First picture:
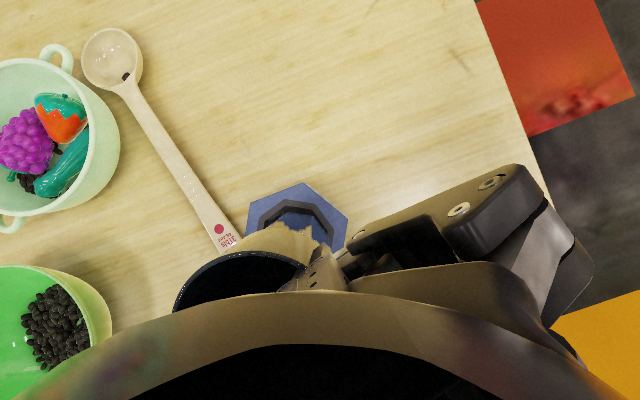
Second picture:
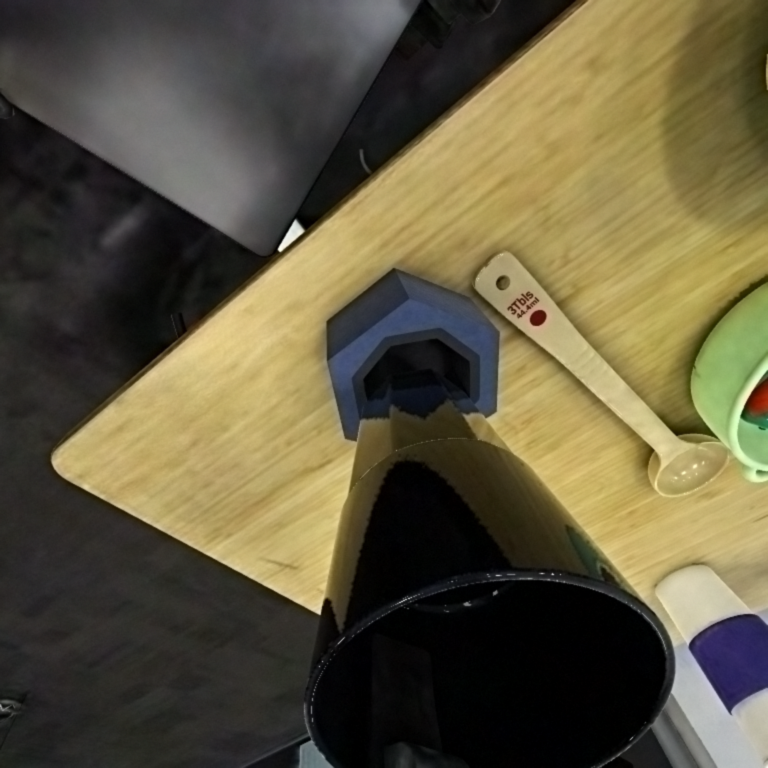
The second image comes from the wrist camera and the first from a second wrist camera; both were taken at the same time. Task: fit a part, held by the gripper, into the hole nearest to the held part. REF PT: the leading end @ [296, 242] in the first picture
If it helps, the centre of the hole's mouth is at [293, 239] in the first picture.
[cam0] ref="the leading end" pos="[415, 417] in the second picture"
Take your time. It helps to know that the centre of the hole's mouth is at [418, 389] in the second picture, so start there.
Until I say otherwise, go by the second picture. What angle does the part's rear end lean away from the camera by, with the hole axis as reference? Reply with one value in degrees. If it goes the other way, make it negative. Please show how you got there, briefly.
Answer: Leading end at [415, 417]
50 mm back along its center line: [430, 475]
If it were straight, that would be at [439, 491]
The difference has a component of 15.7 px nearer to the camera
At about 1.73 px/mm, that's 15.7 / 1.73 = 9.1 mm
Its rear end leans asin(9.1 / 50) = 10° that way, so its leading end points further from the camera
=> -10

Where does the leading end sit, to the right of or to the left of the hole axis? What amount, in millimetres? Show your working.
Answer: Leading end at [415, 417], hole at [418, 389]
Gap along the axis ≈ 23.0 mm
Pushed straight in, it lands at [407, 392]
Its miss has a component of 10.9 px to the left
Scale that way ≈ 1.8 px/mm
Offset = 10.9 / 1.8 = 6.1 mm
=> 6.1 mm left

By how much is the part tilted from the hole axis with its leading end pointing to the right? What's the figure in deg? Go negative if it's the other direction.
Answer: 1
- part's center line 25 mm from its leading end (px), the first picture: [292, 253]
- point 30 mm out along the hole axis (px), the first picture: [287, 243]
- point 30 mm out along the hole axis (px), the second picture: [430, 422]
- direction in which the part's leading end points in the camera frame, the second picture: [-0.05, -0.39, 0.92]
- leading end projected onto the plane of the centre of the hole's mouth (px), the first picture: [300, 239]
